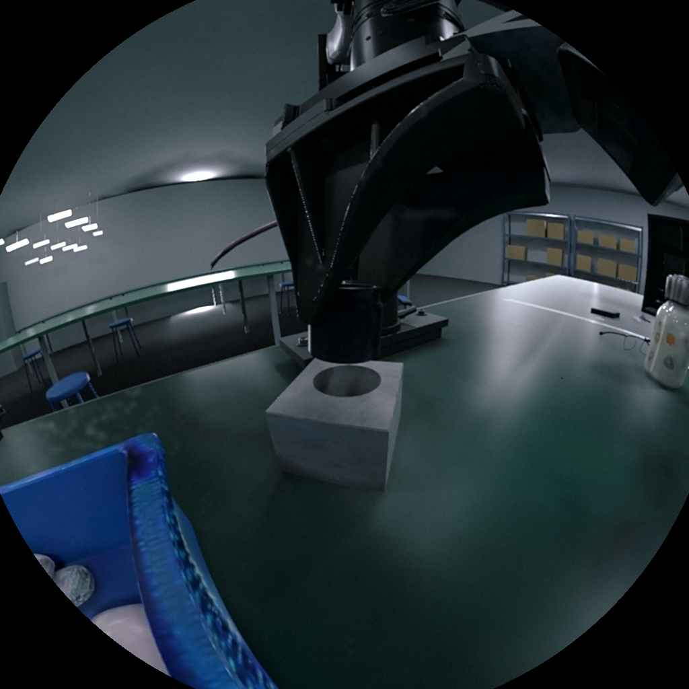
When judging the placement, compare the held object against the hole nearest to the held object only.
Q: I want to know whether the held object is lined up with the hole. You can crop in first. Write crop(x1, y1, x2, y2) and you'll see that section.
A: crop(280, 260, 500, 480)
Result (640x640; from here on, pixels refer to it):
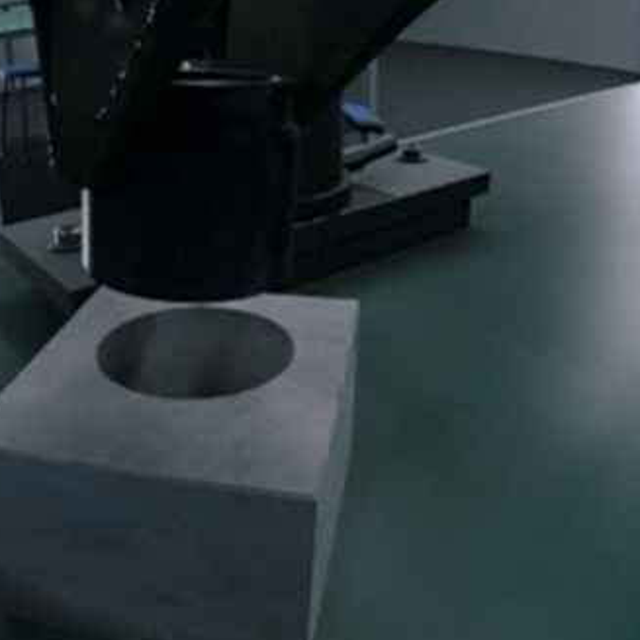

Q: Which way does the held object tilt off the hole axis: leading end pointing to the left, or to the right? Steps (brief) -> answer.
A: Leading end at (186, 269)
30 mm back along its center line: (190, 108)
If it were straight, that would be at (177, 110)
The difference has a component of 13.4 px to the right
At about 5.71 px/mm, that's 13.4 / 5.71 = 2.3 mm
Its back end leans asin(2.3 / 30) = 4° that way, so its leading end points to the left
=> Left

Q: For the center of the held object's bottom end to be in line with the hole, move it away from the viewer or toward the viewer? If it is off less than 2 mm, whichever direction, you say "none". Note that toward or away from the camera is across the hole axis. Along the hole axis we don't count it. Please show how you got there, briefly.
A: Leading end at (186, 269), hole at (194, 347)
Gap along the axis ≈ 19.6 mm
Pushed straight in, it lands at (191, 360)
Its miss has a component of 12.6 px toward the viewer
Scale that way ≈ 2.43 px/mm
Offset = 12.6 / 2.43 = 5.2 mm
=> Away

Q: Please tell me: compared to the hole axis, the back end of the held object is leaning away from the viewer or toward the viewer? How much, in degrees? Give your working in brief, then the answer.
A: If it were straight, the held object would be seen about 67° from end-on
It's seen about 71° from end-on
Its back end leans 71 - 67 = 4° away from the viewer, so its leading end points toward the viewer
=> Away, 4°
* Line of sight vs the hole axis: 61°
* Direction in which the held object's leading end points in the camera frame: [-0.02, 0.95, 0.30]
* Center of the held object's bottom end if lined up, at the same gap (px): (190, 258)
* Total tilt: 6°
